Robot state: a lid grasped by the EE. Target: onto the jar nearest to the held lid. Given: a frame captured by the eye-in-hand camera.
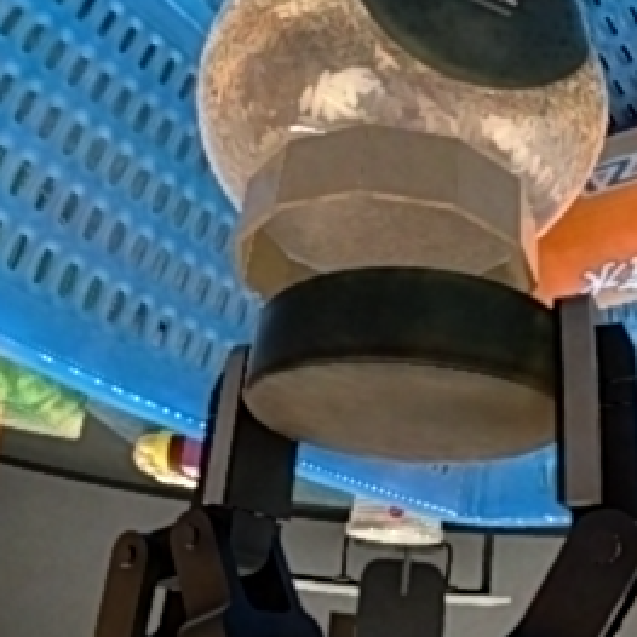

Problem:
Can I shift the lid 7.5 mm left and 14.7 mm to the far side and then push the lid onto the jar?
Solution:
Not yet. That move goes the wrong way. Shift the lid 7.5 mm left and 14.7 mm to the near side. Then push it straight on.

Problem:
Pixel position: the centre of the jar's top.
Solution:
(381, 283)

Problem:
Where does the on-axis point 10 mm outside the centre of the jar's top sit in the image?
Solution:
(376, 330)

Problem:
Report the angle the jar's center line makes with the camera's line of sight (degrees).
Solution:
61 deg

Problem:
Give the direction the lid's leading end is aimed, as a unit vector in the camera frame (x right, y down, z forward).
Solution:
[0.10, -0.85, 0.51]

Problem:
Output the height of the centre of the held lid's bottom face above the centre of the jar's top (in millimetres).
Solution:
5.9 mm

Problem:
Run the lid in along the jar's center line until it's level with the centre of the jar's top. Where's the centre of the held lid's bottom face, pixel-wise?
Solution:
(416, 319)
